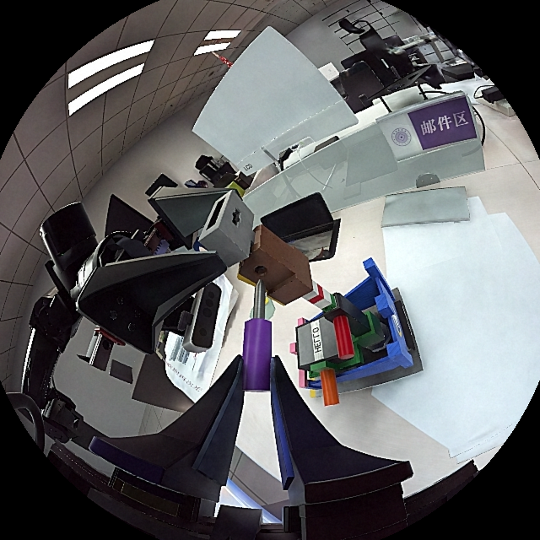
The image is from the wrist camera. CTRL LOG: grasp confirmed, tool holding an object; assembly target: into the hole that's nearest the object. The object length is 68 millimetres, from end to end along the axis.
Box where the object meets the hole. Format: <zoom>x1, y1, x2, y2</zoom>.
<zoom>200, 230, 300, 330</zoom>
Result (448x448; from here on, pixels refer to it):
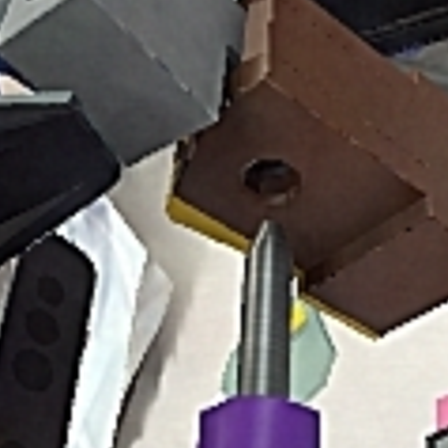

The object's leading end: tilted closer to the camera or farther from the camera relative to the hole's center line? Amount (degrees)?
Closer, 4°

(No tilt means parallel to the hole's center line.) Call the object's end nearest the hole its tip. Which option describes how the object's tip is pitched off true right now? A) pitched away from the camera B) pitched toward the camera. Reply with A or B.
B

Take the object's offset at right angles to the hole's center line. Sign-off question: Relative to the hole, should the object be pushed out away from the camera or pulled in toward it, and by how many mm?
In toward the camera, 6.7 mm

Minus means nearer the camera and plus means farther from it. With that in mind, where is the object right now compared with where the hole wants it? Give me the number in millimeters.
+6.7 mm
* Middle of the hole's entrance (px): x=269, y=181
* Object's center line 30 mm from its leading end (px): x=262, y=420
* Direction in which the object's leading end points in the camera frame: [0.01, -0.78, 0.63]
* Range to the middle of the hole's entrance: 12.6 cm
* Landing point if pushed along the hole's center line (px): x=271, y=212
